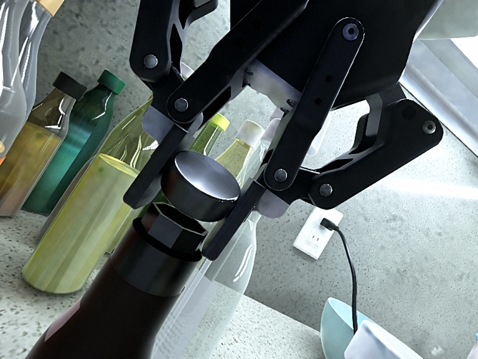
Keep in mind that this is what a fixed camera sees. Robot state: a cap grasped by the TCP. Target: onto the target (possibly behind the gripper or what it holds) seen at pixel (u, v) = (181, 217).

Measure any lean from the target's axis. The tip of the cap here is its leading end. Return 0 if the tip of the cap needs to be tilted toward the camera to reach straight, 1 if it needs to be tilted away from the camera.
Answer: 0

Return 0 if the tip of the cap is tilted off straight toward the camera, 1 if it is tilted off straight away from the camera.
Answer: 1

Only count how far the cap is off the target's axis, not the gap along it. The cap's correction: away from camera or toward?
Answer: Toward the camera.

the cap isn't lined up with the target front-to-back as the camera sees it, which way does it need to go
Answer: forward, toward the camera
